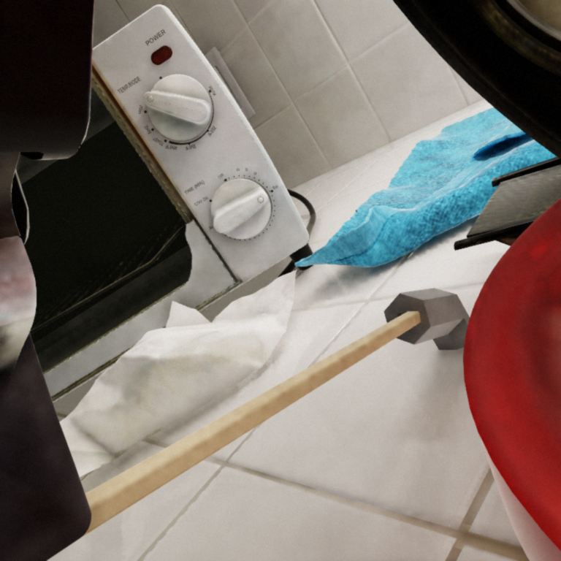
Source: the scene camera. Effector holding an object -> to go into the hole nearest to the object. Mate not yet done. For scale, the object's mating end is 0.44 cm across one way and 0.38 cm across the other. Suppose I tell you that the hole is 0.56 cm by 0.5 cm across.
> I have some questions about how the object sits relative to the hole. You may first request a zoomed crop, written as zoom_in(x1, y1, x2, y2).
zoom_in(350, 280, 450, 380)
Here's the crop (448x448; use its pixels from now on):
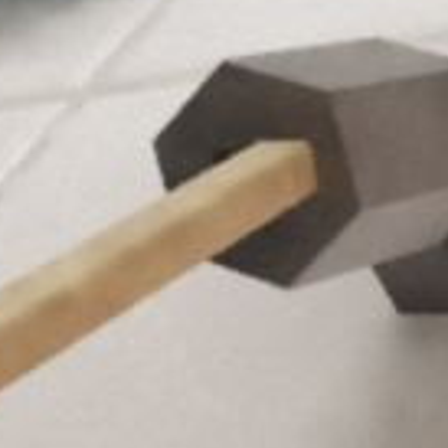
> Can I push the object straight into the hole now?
Not yet. Swing the object's back end 9° up in the image, pivoting on its leading end. Roll it 13° counterclockwise, as seen from its back end. Move the object 3.1 mm away from the camera. Then push it straight in.
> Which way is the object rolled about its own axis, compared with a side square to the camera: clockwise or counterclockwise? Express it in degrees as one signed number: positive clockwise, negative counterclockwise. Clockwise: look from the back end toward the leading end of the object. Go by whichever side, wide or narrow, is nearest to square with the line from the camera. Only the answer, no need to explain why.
27
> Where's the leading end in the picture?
[284, 167]
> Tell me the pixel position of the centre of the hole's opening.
[253, 174]
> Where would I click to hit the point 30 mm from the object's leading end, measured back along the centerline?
[77, 291]
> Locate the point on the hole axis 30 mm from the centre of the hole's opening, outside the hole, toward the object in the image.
[23, 225]
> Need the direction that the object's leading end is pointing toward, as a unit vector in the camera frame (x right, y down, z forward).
[0.61, -0.19, 0.77]
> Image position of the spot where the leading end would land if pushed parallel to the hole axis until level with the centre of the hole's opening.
[292, 166]
